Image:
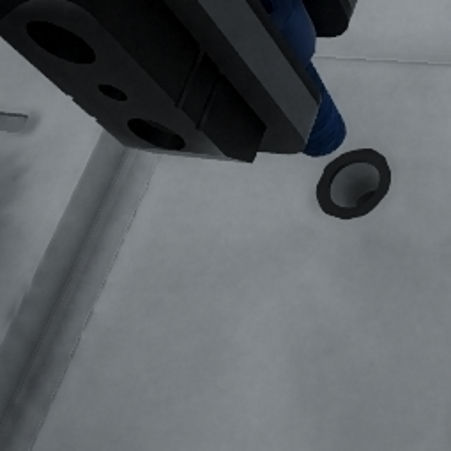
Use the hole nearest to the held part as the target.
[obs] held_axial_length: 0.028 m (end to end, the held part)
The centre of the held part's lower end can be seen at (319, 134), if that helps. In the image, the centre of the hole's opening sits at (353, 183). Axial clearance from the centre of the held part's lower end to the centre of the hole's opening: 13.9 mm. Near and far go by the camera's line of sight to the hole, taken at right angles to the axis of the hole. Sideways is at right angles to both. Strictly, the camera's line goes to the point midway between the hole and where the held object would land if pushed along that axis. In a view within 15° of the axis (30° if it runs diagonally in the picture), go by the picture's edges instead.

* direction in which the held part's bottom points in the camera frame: [0.20, 0.40, 0.90]
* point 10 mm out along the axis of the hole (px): (329, 150)
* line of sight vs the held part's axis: 37°
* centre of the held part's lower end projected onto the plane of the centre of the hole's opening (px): (353, 181)
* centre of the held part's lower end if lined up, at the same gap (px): (319, 136)
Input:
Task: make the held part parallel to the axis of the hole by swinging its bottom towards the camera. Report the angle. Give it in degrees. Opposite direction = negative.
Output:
4
